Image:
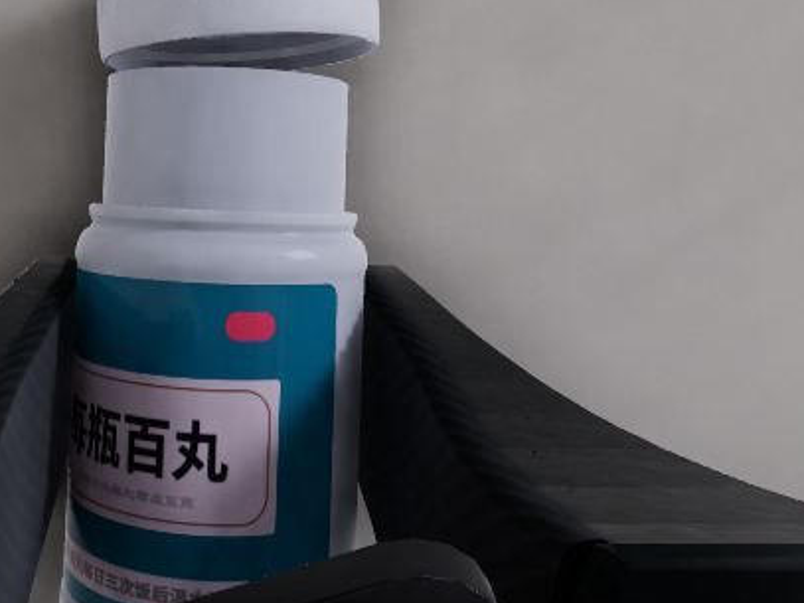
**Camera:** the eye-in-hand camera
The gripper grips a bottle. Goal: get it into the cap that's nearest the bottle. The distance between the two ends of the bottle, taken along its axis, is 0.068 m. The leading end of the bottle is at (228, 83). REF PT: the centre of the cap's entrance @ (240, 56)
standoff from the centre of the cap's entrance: 3.3 mm
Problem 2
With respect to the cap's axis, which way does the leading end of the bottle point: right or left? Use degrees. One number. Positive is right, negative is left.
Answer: 5
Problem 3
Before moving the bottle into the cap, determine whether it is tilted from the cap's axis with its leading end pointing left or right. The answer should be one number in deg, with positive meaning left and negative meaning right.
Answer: -5
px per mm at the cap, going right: 7.8
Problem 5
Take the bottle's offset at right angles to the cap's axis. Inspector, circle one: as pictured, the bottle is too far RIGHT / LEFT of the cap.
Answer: Left
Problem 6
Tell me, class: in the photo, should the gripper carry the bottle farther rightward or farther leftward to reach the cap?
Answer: It should carry it farther rightward.
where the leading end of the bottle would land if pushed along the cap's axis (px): (226, 57)
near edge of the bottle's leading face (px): (226, 67)
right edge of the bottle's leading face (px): (347, 87)
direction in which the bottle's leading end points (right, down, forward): [0.04, -1.00, 0.04]
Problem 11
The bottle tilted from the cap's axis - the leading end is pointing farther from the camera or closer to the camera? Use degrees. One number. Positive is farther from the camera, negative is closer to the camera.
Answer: 0
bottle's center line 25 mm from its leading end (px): (220, 280)
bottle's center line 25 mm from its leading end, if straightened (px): (239, 279)
